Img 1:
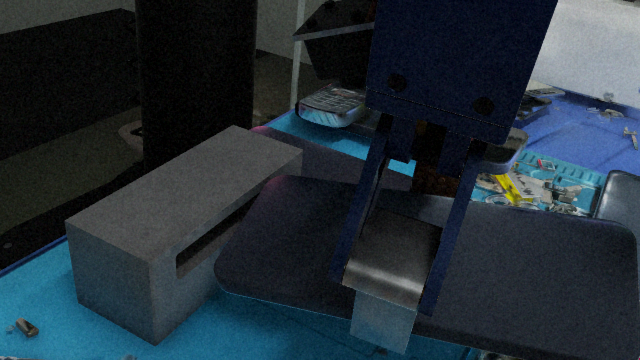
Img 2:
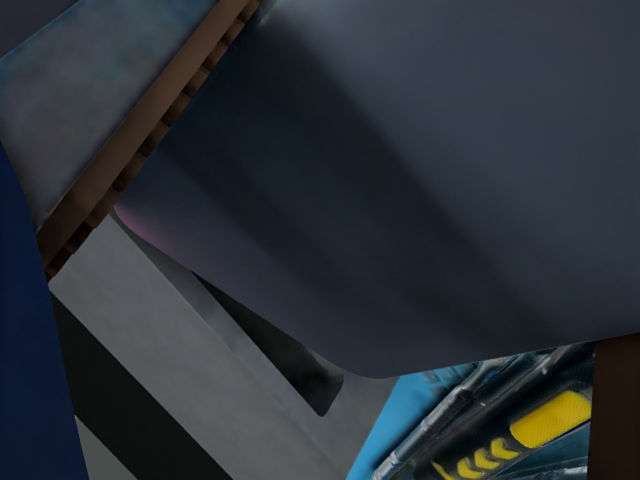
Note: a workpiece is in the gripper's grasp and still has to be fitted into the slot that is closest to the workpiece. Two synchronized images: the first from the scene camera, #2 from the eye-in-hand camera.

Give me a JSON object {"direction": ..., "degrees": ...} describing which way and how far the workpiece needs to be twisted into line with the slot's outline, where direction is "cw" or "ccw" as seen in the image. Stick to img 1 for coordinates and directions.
{"direction": "cw", "degrees": 12}
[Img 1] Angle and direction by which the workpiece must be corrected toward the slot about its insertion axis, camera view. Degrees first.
12° clockwise
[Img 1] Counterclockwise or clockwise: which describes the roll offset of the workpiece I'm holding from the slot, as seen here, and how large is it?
Counterclockwise, 12°.
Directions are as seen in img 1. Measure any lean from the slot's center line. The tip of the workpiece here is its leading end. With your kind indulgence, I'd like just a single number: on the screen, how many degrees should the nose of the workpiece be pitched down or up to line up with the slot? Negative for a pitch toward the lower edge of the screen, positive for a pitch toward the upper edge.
+12°
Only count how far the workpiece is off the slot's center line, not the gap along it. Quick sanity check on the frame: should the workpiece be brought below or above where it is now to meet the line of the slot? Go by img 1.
Below
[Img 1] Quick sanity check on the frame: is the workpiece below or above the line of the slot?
Above
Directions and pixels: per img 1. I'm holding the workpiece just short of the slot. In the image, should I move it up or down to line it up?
down
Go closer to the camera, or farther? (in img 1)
Farther.
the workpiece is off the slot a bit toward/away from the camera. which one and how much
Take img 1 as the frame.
toward, 1.5 mm
